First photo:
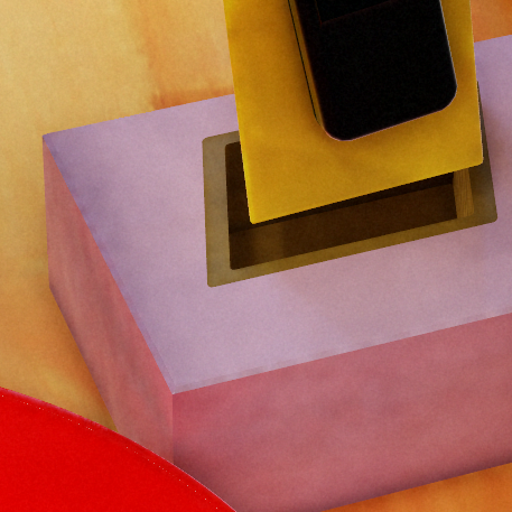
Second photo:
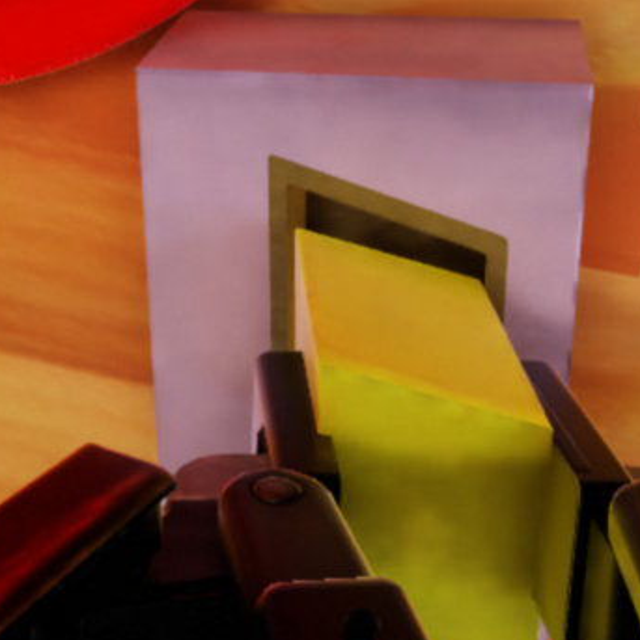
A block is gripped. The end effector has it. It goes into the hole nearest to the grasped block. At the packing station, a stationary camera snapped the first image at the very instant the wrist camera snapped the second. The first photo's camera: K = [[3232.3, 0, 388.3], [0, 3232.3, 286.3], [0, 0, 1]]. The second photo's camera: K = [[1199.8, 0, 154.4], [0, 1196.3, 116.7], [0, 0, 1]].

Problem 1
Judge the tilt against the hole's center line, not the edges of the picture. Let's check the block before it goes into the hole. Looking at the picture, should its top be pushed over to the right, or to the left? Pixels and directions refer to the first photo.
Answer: Right

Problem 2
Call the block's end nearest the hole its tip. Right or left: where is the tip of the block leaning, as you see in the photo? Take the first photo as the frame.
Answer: right

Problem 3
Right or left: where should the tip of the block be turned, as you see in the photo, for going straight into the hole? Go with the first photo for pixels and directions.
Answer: left

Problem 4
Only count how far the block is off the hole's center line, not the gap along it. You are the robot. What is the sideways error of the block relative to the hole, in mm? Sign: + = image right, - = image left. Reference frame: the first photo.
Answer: +2.4 mm

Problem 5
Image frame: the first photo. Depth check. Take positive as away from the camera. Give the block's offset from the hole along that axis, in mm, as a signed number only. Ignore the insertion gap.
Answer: +1.8

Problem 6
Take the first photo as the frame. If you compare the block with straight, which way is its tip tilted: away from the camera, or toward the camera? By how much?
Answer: Toward the camera, 11 degrees
